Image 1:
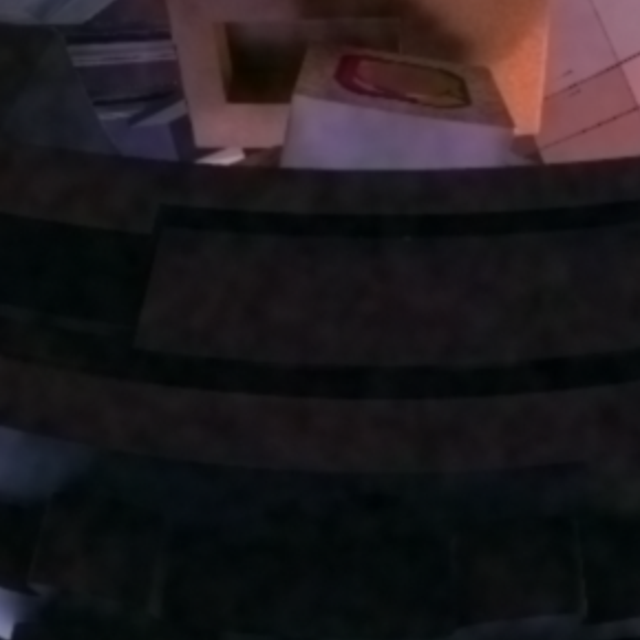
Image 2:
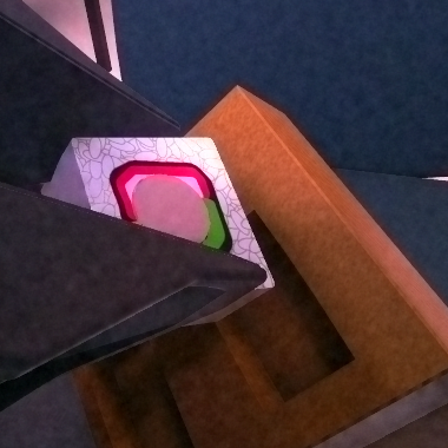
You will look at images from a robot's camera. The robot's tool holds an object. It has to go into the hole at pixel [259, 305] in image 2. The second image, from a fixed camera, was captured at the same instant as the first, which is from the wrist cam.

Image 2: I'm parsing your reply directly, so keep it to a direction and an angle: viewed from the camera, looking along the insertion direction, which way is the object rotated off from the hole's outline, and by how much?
clockwise 12.9°

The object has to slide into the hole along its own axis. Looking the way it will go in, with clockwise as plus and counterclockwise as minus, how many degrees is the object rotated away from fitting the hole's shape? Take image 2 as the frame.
+12.9°

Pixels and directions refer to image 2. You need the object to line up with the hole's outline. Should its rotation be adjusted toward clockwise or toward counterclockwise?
It should be adjusted toward counterclockwise.

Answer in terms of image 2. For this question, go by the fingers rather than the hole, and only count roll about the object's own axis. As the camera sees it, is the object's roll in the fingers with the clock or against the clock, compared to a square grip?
with the clock

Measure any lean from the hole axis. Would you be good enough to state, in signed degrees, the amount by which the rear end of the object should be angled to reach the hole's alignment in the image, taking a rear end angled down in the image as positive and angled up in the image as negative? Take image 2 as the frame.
-17.7°

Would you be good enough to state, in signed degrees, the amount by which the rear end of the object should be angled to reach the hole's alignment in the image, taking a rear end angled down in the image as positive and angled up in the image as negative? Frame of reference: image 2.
-17.7°

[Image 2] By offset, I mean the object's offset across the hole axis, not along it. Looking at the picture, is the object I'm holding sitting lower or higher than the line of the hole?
higher

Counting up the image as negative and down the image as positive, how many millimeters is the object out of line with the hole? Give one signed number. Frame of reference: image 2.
-14 mm

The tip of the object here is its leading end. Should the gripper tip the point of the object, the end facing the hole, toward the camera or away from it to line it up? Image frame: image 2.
Away from it

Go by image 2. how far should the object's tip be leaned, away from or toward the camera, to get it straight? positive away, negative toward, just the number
+14.9°

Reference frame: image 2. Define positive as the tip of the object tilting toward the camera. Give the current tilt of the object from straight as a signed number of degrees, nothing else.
14.9

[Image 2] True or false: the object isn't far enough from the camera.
False

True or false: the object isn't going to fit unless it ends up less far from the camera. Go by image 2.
True

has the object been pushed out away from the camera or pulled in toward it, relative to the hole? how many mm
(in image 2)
pushed out away from the camera, 10 mm
